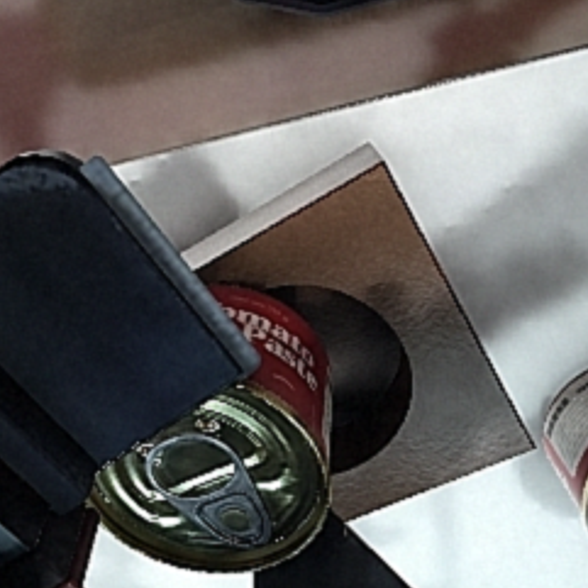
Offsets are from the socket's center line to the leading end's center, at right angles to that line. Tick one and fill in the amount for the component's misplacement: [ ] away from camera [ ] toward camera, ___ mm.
Toward camera, 2.0 mm

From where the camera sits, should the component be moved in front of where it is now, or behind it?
behind

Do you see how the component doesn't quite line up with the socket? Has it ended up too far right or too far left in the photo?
It's ended up too far left.

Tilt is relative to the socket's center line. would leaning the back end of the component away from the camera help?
no
